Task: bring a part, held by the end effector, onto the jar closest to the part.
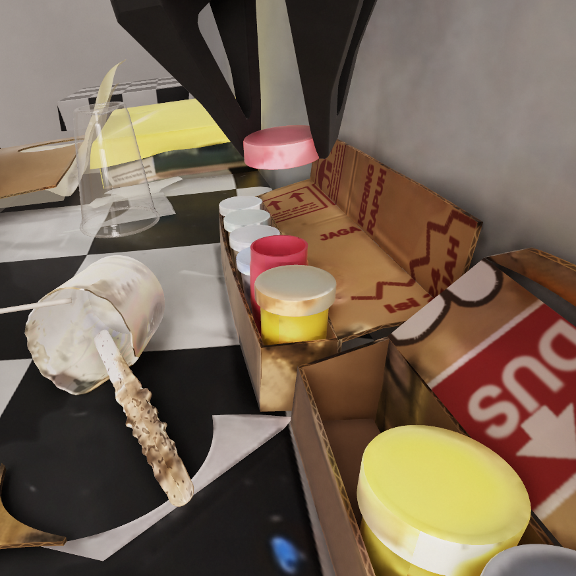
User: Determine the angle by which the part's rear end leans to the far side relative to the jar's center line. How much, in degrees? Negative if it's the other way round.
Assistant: -3
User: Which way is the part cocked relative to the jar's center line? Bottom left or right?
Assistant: right
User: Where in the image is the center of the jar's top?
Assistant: [278, 245]
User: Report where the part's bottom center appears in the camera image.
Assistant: [282, 157]
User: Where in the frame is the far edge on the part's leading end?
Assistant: [282, 147]
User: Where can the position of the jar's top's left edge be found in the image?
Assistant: [250, 246]
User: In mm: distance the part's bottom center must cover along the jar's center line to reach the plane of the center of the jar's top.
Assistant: 37.2 mm
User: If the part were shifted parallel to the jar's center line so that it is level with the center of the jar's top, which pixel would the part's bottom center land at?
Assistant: [280, 243]
